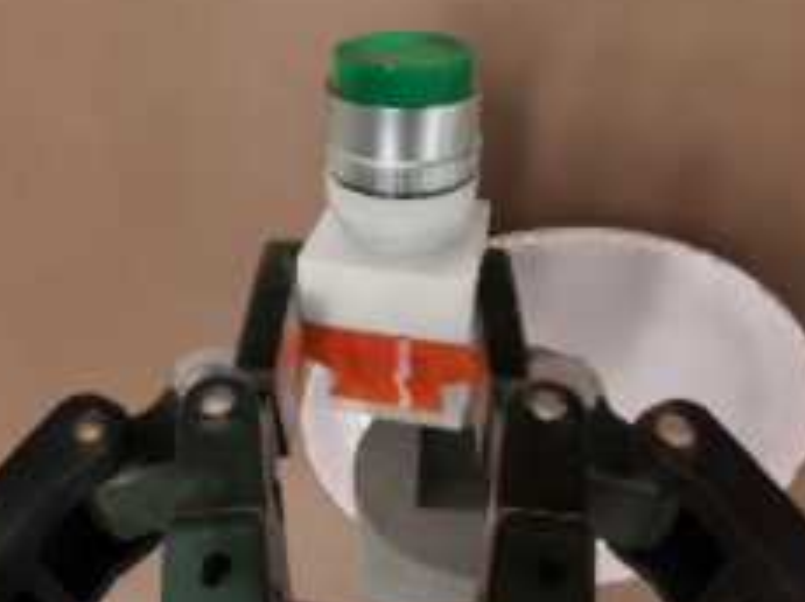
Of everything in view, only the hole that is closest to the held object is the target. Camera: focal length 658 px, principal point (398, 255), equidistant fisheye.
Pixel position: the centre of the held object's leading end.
(398, 404)
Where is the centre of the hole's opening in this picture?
(483, 466)
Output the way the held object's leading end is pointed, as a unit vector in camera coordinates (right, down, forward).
[-0.01, 0.83, 0.56]
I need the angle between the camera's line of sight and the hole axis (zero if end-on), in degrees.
39
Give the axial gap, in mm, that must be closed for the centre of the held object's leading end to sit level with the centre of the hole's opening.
30.0 mm
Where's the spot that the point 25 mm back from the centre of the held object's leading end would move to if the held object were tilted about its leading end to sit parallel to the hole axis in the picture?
(400, 320)
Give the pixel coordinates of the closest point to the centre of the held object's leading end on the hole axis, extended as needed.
(496, 388)
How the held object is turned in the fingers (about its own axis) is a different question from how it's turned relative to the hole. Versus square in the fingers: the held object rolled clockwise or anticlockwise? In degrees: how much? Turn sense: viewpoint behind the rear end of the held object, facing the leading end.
11° clockwise
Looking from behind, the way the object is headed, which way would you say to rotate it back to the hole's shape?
Counterclockwise.
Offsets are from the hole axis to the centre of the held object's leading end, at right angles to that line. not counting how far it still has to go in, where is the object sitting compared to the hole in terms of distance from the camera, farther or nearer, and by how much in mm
nearer, 8.1 mm
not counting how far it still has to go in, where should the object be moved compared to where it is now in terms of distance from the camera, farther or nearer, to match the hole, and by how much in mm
farther, 8.1 mm
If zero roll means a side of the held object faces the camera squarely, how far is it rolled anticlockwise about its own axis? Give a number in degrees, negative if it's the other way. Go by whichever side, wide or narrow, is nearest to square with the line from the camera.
-11
